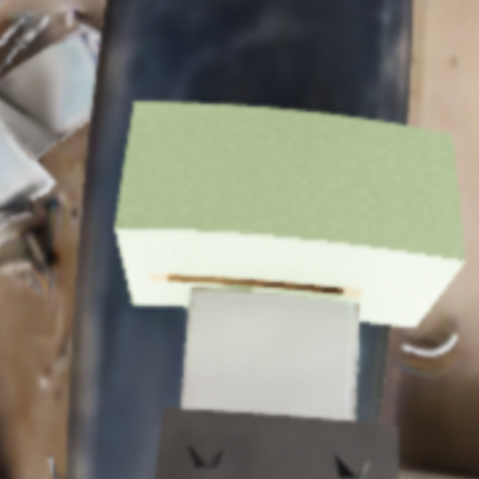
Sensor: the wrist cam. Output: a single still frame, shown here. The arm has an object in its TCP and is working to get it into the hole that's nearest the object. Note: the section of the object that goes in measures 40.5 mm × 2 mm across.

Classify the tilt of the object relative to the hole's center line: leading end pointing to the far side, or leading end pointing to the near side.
near side

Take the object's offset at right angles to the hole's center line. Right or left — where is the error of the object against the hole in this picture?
Right

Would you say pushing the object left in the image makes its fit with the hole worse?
No

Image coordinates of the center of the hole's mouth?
(255, 283)

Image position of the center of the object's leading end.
(275, 291)

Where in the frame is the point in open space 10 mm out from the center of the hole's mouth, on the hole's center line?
(254, 320)

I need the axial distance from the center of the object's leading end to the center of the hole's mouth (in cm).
0.11 cm

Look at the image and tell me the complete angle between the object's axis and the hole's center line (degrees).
10 degrees
